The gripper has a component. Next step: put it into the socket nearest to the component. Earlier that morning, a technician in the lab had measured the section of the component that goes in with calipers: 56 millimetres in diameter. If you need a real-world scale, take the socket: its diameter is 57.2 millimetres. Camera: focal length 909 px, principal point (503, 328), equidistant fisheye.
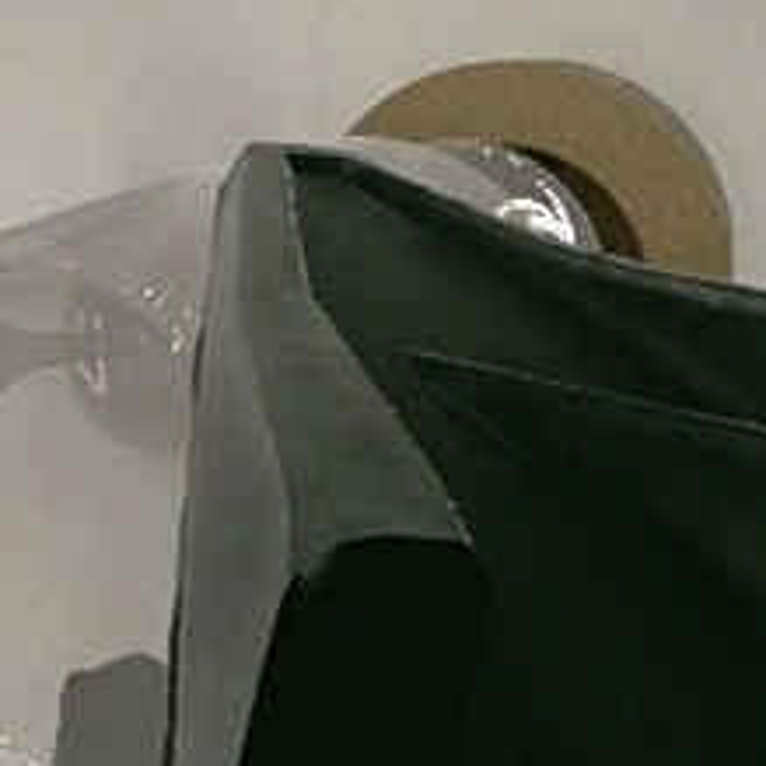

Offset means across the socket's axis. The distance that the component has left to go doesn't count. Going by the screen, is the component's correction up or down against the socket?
The correction is down on the screen.

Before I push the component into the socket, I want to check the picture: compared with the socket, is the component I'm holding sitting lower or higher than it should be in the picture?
higher

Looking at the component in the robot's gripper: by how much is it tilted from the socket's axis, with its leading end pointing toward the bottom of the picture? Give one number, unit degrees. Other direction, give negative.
-1

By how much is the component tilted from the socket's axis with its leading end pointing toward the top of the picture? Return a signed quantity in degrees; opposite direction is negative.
1

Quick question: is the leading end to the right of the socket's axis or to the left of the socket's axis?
Left

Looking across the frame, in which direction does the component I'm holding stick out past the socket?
To the left.

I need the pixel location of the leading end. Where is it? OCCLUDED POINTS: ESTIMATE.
(466, 281)

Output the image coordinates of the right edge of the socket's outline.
(649, 299)

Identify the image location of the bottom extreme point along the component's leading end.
(468, 412)

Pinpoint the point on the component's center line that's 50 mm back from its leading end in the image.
(361, 370)

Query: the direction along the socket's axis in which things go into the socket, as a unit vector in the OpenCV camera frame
[0.25, -0.29, 0.92]

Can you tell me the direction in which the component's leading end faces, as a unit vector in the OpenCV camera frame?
[0.27, -0.30, 0.91]

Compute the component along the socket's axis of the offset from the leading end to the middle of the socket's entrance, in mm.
3 mm

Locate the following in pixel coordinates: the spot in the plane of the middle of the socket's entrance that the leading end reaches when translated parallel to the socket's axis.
(469, 278)

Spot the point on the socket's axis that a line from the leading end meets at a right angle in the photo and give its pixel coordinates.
(500, 292)

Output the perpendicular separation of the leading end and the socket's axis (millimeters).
7 mm
